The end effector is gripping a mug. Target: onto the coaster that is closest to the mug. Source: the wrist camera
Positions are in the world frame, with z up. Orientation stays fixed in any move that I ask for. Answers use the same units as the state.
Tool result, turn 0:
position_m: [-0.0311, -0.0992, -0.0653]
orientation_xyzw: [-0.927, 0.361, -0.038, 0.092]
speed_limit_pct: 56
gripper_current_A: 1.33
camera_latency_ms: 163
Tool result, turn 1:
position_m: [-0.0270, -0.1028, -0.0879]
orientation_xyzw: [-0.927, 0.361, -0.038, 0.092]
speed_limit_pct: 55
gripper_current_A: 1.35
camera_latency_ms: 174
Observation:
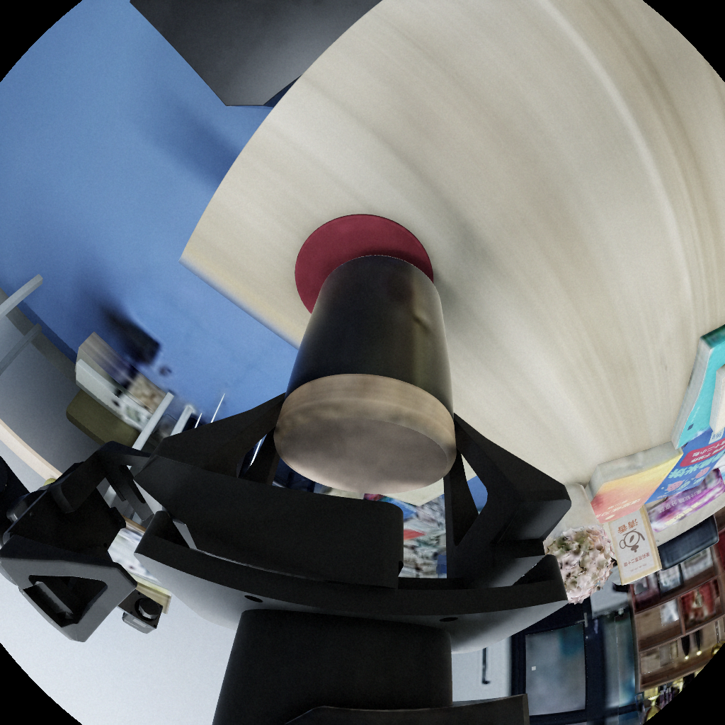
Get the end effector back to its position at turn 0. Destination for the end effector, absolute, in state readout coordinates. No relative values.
[-0.0311, -0.0992, -0.0653]
